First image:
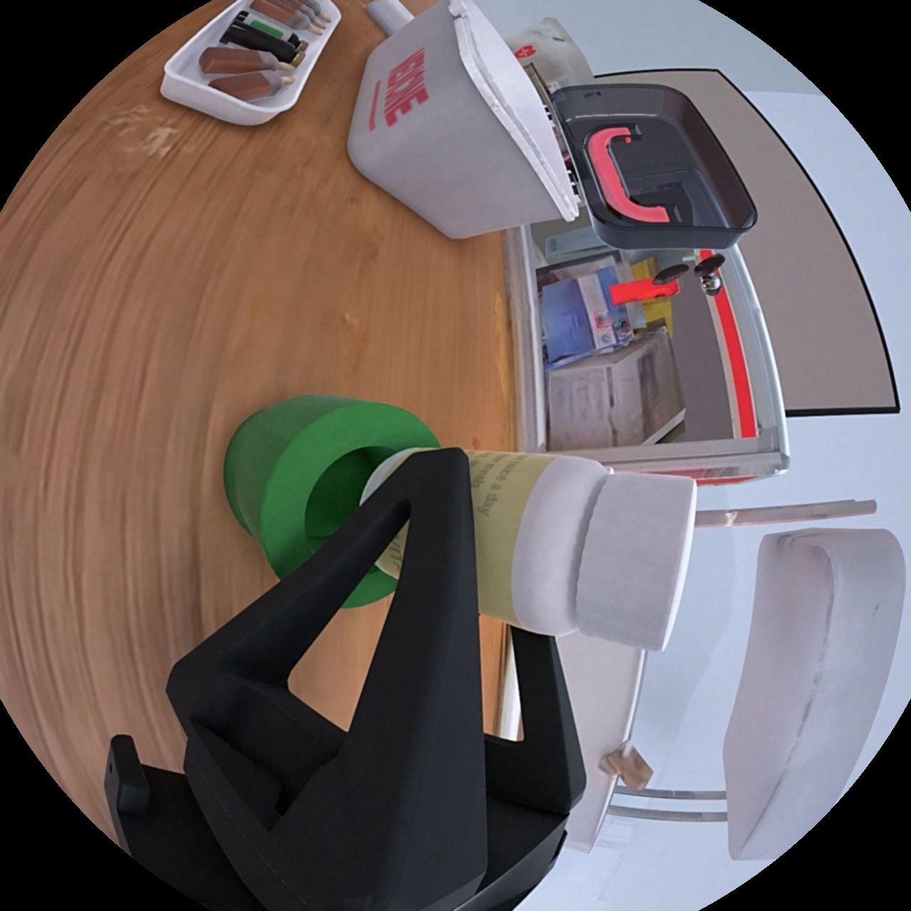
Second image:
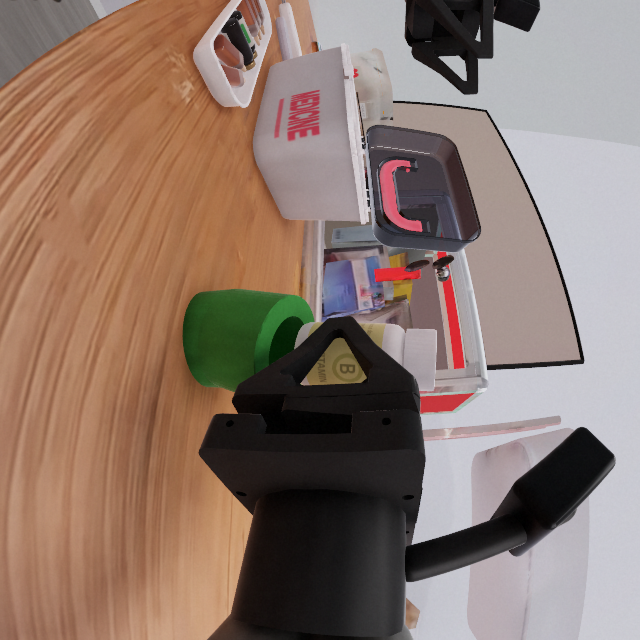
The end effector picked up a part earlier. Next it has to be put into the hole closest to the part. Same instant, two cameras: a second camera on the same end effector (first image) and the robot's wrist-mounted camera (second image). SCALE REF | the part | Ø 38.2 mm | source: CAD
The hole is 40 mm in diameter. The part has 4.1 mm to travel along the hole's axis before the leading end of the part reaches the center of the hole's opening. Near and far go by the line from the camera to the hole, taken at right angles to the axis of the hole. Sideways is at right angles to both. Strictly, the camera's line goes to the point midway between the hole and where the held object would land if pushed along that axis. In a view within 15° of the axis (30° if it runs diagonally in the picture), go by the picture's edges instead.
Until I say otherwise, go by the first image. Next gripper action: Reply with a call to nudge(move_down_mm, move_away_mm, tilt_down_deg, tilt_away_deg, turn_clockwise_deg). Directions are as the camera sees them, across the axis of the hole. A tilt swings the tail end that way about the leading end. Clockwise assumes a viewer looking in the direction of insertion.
nudge(6.4, -8.2, 10, 0, 0)
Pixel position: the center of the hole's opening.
(369, 514)
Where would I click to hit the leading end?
(407, 511)
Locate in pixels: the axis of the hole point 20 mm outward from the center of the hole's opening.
(410, 541)
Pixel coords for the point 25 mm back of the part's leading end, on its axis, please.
(474, 527)
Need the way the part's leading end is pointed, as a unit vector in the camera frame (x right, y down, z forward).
[-0.75, -0.05, 0.66]
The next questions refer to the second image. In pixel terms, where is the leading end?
(304, 354)
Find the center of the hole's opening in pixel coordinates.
(289, 351)
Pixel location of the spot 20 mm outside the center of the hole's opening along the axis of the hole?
(321, 357)
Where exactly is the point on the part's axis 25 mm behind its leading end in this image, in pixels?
(345, 356)
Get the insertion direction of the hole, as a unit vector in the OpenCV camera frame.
[-0.89, -0.14, 0.44]
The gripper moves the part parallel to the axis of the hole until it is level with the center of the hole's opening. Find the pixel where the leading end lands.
(298, 353)
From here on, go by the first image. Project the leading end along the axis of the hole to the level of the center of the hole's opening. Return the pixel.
(399, 507)
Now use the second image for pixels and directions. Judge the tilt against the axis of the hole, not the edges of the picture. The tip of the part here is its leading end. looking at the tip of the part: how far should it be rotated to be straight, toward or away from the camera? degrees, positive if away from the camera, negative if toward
+6°
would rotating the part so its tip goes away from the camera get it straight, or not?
yes
